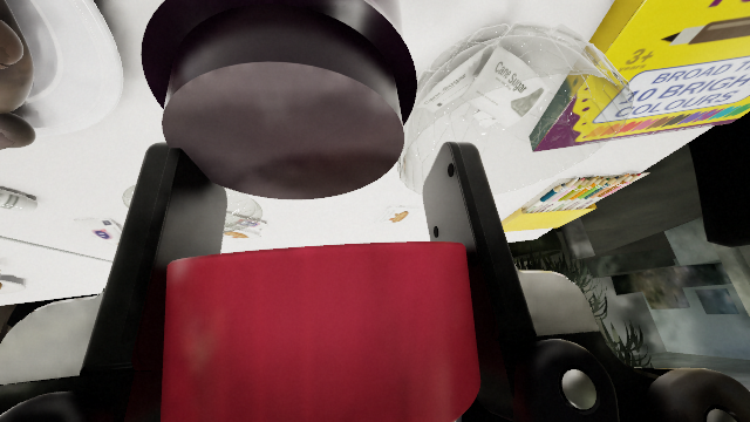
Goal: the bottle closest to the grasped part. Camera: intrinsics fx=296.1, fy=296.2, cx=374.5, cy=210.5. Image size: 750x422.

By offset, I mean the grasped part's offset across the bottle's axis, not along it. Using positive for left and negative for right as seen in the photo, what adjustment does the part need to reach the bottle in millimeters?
+5.5 mm
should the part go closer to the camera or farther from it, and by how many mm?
closer to the camera, 5.2 mm
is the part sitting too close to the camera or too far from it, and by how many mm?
too far from the camera, 5.2 mm
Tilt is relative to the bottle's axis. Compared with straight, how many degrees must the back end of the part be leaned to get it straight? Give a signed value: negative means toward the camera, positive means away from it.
-11°
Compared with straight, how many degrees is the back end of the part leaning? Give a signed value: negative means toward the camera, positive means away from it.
+11°
